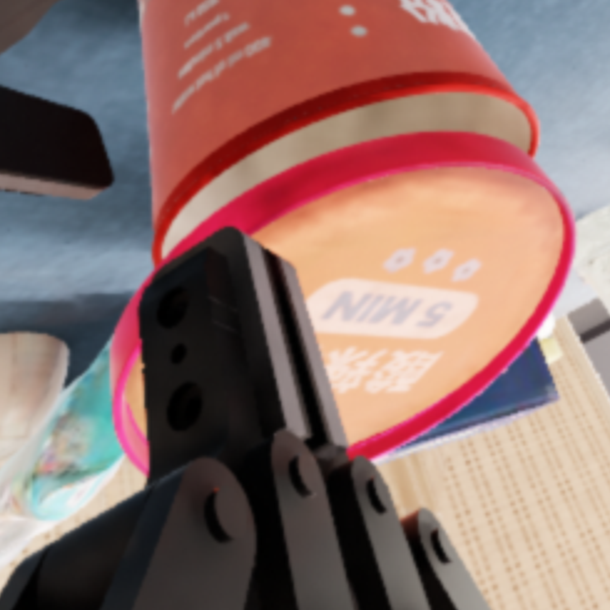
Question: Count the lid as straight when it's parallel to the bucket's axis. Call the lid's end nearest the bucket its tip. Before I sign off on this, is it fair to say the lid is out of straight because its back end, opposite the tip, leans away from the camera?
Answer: No

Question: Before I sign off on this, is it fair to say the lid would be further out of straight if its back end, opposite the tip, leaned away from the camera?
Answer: No

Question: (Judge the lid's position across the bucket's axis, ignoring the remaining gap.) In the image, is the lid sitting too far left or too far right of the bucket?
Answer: Left

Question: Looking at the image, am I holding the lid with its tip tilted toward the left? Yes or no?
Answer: Yes

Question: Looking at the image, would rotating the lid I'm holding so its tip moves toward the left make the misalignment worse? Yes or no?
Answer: Yes

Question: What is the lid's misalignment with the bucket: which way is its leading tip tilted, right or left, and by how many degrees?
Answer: Left, 4.3 degrees
